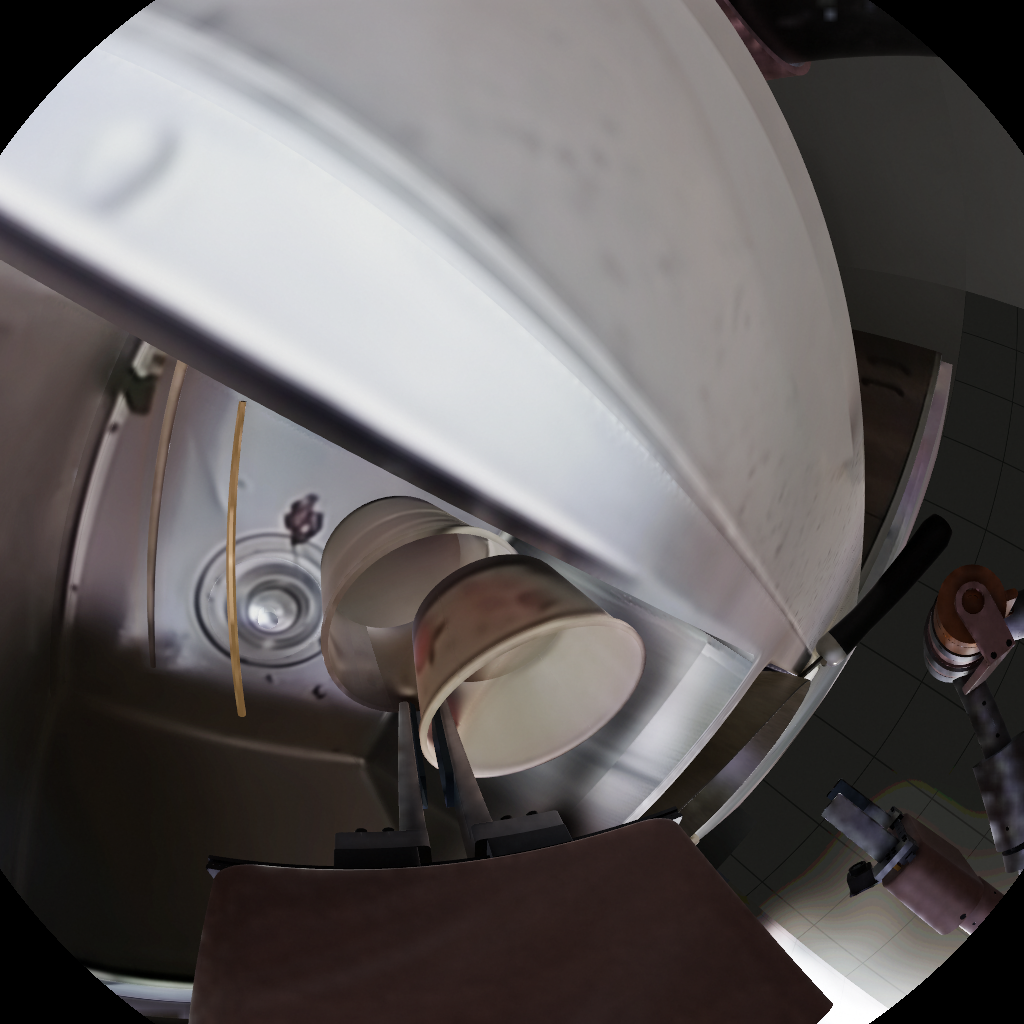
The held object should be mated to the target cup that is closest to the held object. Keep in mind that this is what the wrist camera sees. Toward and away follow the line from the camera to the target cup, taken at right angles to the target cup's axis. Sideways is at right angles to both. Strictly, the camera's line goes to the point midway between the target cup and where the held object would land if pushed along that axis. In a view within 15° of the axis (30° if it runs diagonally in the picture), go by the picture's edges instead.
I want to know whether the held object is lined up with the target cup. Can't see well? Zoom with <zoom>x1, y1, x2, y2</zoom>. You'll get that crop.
<zoom>200, 230, 730, 760</zoom>
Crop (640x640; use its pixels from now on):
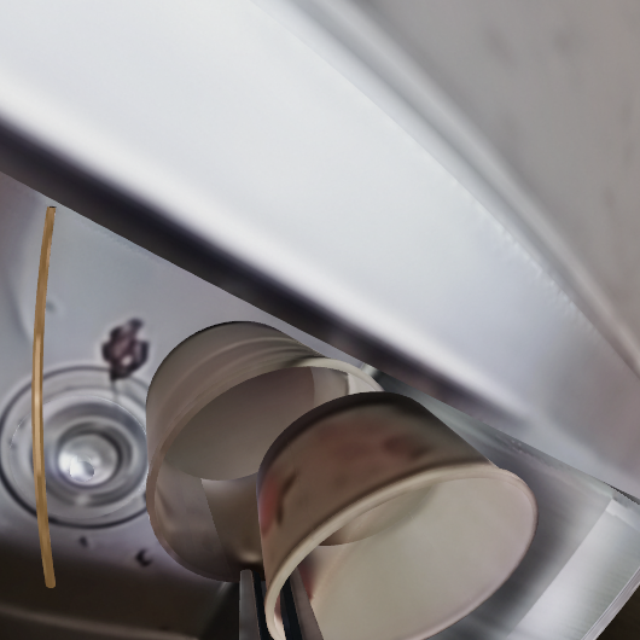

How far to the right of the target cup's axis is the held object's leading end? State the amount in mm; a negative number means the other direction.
28.7

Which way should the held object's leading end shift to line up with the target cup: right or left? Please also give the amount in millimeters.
Left, 28.7 mm
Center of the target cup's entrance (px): [285, 485]
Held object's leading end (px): [352, 473]
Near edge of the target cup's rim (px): [213, 398]
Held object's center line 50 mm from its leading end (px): [396, 553]
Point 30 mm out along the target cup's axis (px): [312, 526]
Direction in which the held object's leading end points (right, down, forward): [-0.38, -0.46, 0.80]
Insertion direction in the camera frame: [-0.52, -0.38, 0.77]
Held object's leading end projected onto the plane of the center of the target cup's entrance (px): [339, 458]
